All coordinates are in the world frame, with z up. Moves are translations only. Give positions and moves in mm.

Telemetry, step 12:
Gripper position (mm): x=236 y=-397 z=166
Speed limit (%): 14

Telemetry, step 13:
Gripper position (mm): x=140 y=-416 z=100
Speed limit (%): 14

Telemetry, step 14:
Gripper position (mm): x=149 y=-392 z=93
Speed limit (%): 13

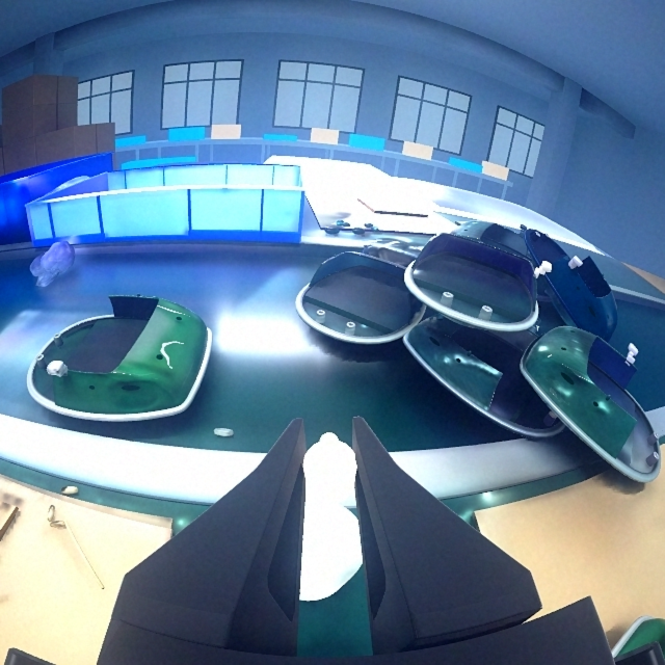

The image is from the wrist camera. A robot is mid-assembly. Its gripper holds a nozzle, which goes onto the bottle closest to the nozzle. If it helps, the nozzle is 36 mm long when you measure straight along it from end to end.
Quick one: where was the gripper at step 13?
x=140 y=-416 z=100
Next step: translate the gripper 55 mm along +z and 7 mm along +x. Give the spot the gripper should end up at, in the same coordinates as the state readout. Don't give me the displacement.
x=156 y=-392 z=148
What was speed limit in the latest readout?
13%
